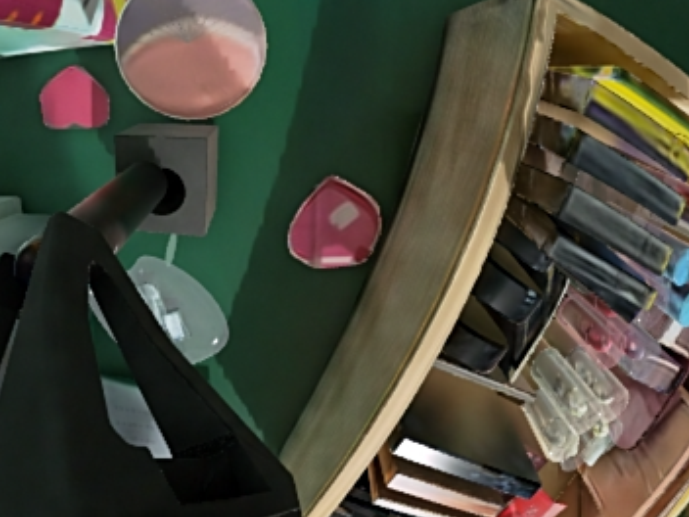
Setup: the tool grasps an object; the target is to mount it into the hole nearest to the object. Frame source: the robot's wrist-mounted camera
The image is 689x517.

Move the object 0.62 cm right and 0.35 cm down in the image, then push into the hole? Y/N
Yes. It's already straight, so go ahead.
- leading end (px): (146, 182)
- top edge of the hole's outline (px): (162, 167)
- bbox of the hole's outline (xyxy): [137, 167, 185, 215]

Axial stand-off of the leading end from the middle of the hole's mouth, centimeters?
Hard to tell at this size: roughly 0.00 to 1.80 cm. A closer look would help.
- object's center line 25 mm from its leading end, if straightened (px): (130, 197)
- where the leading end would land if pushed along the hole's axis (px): (146, 182)
